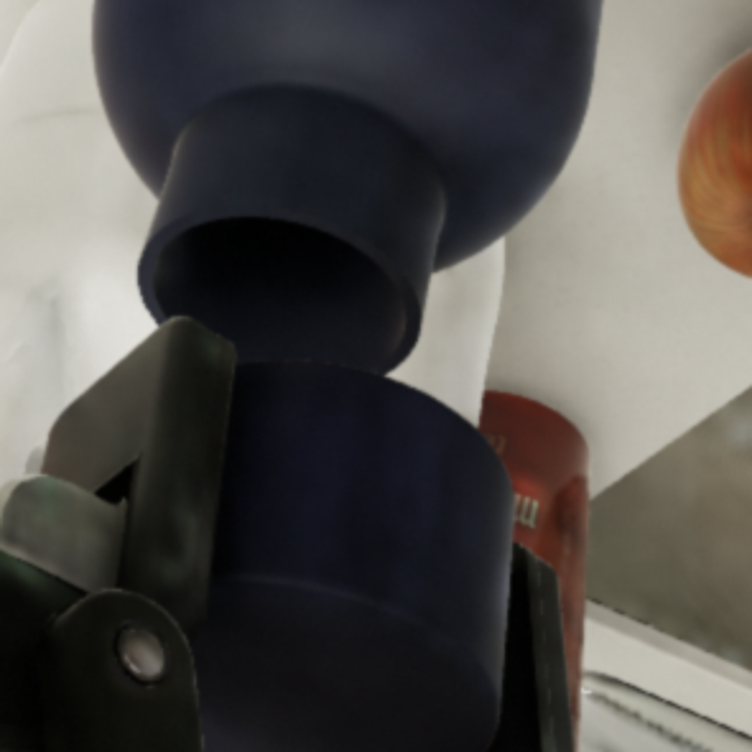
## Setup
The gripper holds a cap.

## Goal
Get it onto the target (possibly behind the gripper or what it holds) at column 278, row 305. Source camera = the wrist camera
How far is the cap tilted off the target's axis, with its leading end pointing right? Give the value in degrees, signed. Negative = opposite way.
-2

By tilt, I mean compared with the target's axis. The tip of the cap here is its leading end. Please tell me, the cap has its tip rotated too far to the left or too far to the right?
Too far to the left.

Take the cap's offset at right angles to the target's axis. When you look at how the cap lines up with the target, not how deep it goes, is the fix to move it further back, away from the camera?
Yes

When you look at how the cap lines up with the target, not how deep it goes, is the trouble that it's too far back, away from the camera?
No

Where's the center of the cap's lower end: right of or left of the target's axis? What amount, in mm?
right, 9.2 mm

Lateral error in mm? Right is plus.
9.2 mm

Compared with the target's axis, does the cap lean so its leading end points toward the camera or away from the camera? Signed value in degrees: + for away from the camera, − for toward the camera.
+5

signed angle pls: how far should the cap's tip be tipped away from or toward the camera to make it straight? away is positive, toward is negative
-5°
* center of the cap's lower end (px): [315, 488]
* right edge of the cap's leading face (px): [509, 529]
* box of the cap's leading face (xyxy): [116, 354, 515, 602]
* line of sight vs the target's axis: 52 deg
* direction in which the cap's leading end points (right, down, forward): [0.10, -0.72, 0.68]

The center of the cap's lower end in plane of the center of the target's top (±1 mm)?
no
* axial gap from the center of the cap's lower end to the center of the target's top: 34.6 mm
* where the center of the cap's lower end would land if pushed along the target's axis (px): [370, 247]
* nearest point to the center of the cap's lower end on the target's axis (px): [216, 538]
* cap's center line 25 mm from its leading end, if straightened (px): [266, 703]
